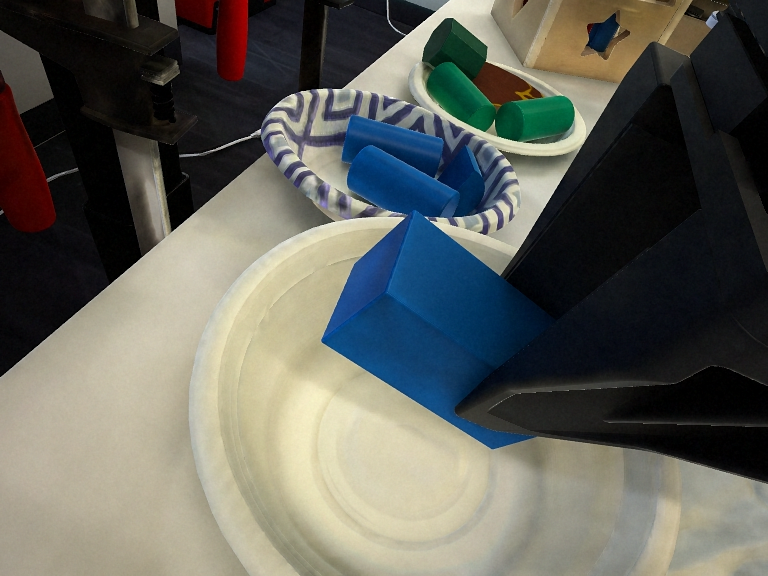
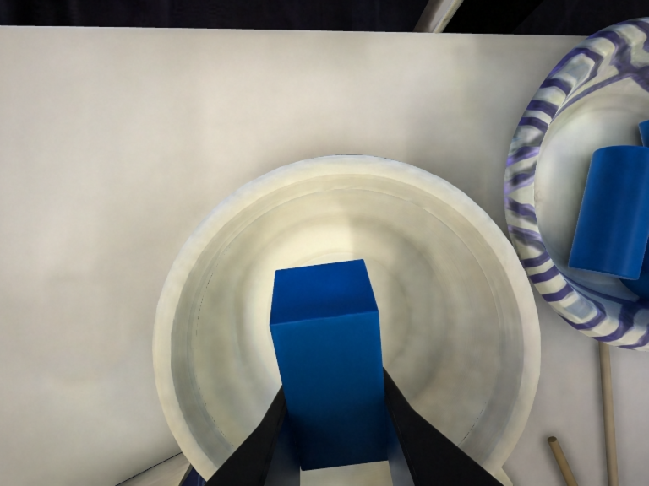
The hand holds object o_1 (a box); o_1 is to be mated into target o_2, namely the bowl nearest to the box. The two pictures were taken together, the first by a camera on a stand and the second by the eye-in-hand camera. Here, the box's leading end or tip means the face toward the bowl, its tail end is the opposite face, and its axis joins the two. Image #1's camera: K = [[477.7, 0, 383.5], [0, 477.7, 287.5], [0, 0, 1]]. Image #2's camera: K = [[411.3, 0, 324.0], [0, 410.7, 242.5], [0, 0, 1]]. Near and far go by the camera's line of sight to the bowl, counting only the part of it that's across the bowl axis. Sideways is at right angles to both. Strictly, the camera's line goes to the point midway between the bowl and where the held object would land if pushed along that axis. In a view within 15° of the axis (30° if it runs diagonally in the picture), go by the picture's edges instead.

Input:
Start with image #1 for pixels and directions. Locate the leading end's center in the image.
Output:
(422, 356)
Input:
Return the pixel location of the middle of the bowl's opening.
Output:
(447, 378)
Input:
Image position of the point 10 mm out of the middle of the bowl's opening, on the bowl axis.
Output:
(457, 362)
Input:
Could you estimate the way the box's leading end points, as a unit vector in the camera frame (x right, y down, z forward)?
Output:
[-0.57, 0.44, 0.70]
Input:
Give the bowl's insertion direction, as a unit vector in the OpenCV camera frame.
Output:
[-0.21, 0.64, 0.74]
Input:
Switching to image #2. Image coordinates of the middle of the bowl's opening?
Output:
(348, 352)
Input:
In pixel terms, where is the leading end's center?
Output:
(329, 336)
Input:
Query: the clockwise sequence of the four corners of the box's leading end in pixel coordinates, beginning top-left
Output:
(274, 269), (363, 257), (375, 392), (301, 402)
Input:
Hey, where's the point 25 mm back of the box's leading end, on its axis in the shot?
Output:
(334, 390)
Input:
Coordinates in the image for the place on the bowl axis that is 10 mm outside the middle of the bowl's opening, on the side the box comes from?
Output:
(350, 361)
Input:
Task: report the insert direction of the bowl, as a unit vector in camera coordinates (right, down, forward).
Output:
[-0.02, -0.04, 1.00]
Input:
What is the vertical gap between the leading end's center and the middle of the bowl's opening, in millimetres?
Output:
15.8 mm
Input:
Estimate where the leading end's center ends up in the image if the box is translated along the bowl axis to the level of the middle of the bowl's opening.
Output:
(328, 326)
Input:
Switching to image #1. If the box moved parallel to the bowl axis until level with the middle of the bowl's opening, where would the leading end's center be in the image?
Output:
(409, 383)
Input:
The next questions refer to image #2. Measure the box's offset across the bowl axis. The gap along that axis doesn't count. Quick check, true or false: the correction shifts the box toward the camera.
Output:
False
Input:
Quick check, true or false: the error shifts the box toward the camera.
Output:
True
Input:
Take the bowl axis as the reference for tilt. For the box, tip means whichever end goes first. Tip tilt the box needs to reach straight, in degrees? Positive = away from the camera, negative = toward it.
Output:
+24°
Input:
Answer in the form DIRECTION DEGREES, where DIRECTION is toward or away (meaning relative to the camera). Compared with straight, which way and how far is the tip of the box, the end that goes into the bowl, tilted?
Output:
toward 24
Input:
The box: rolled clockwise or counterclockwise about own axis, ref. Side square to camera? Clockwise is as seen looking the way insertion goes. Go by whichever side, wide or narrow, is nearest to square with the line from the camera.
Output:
Counterclockwise
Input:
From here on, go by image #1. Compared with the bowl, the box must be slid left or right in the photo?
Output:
Right
